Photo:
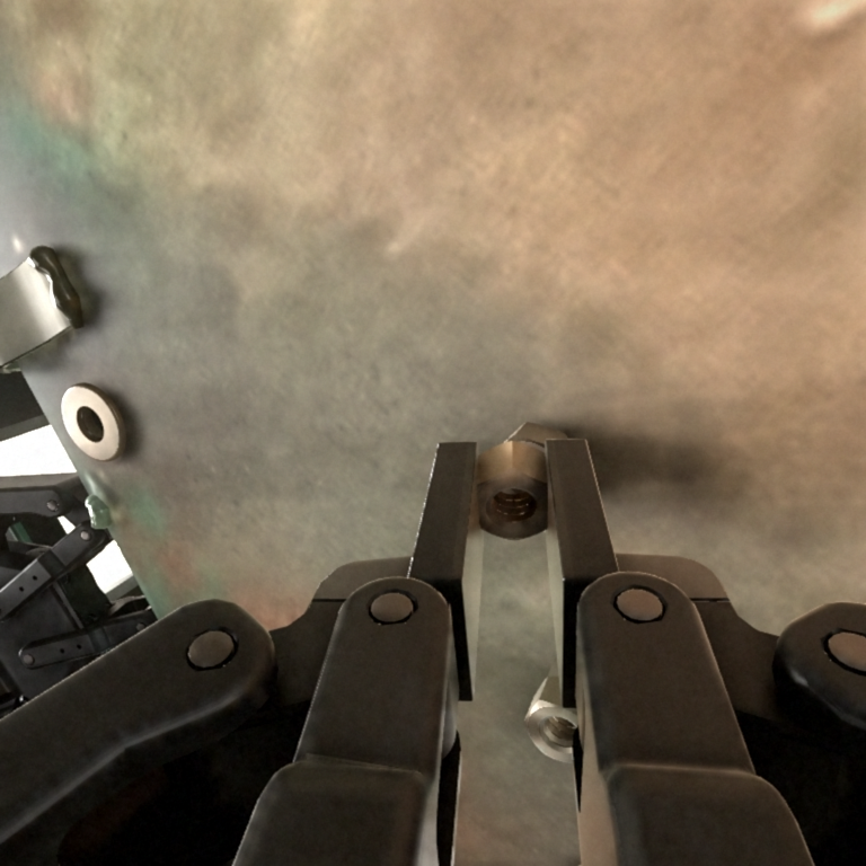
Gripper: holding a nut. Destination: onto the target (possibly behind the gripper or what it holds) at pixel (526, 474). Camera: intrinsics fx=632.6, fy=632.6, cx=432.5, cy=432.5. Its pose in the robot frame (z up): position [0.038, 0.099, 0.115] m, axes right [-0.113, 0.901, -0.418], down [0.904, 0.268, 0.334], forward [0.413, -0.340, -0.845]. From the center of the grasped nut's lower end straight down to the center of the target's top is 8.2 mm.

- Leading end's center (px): (513, 475)
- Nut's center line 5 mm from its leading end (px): (513, 493)
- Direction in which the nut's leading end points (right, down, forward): [0.10, -0.58, 0.81]
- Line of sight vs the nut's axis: 39 deg
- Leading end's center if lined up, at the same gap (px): (513, 492)
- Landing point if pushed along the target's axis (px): (526, 458)

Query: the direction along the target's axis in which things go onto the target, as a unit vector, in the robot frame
[0.00, 0.00, -1.00]

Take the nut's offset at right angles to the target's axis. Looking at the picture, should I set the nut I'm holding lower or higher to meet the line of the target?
lower

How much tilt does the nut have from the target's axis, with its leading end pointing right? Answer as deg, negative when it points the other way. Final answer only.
-18

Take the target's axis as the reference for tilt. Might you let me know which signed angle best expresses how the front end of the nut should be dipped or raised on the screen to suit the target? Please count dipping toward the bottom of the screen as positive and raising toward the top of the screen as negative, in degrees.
+14°

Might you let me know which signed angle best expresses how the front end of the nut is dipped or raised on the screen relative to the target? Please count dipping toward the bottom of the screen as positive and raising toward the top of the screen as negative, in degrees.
-14°

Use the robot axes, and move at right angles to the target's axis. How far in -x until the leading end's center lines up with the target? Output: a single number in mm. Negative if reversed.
-3.4

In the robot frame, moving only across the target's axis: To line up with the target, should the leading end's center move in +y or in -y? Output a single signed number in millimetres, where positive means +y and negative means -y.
+0.6

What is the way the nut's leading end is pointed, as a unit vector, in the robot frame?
[-0.20, -0.34, -0.92]
